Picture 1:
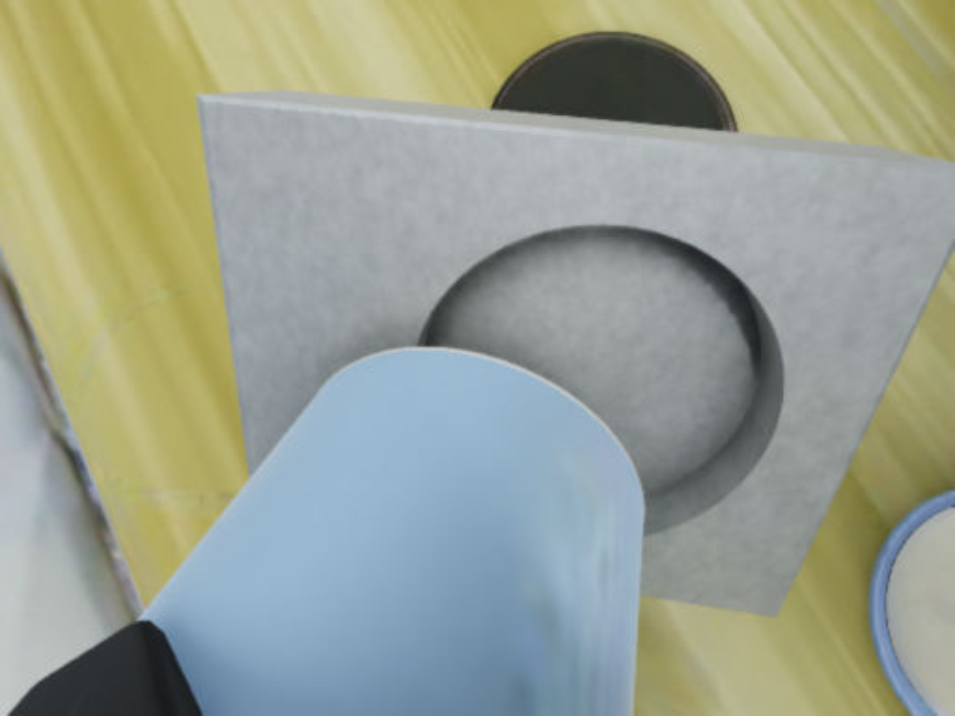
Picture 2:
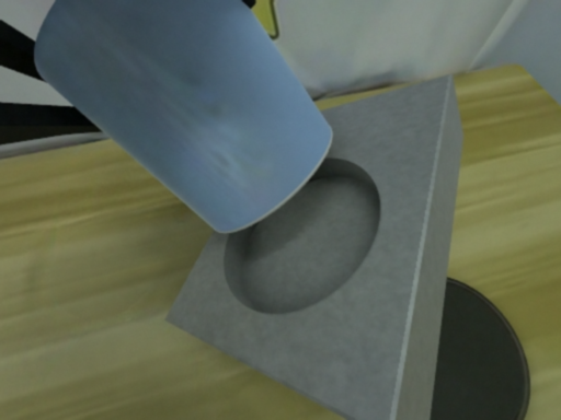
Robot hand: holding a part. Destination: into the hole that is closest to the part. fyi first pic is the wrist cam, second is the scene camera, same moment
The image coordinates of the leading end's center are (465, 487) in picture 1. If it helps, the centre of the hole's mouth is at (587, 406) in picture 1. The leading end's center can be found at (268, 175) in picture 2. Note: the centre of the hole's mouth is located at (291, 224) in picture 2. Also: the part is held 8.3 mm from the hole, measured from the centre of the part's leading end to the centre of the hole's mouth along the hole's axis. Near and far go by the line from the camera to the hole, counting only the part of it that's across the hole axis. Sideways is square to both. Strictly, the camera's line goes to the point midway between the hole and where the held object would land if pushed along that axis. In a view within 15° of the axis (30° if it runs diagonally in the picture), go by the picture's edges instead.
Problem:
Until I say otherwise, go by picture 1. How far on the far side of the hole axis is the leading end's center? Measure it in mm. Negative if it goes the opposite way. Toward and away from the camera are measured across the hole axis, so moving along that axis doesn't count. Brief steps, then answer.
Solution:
Picture 1: leading end at (465, 487), hole at (587, 406)
Picture 2: leading end at (268, 175), hole at (291, 224)
Let g be the gap along the axis, d the offset away from picture 1's camera, and s the offset to the right in picture 1
s ≈ -26.1 mm
In picture 1 it looks 17.3 mm out along the axis: 0.52 g + 0.84 d + 0.17 s = 17.3
In picture 2 it looks 27.6 mm out along the axis: 0.74 g + 0.56 d - 0.38 s = 27.6
Solving: g = 8.1 mm, d = 20.9 mm
Answer: 20.9
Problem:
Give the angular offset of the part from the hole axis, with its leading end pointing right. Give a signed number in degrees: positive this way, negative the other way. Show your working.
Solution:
Leading end at (465, 487)
30 mm back along its center line: (420, 603)
If it were straight, that would be at (440, 592)
The difference has a component of 21.1 px left
At about 5.22 px/mm, that's 21.1 / 5.22 = 4.0 mm
Its tail end leans asin(4.0 / 30) = 8° that way, so its leading end points right
Answer: 8
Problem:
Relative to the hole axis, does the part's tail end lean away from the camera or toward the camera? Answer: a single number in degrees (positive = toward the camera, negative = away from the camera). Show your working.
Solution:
If it were straight, the part would be seen about 41° from end-on
It's seen about 51° from end-on
Its tail end leans 51 - 41 = 10° away from the camera, so its leading end points toward the camera
Answer: -10
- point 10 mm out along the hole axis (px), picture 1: (589, 430)
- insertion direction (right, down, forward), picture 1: [0.13, -0.45, 0.88]
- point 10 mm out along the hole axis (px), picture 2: (279, 212)
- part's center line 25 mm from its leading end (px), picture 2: (236, 139)
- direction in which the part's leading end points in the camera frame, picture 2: [0.61, 0.65, 0.45]
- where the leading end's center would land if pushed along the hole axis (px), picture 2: (276, 184)
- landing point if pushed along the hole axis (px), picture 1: (470, 466)
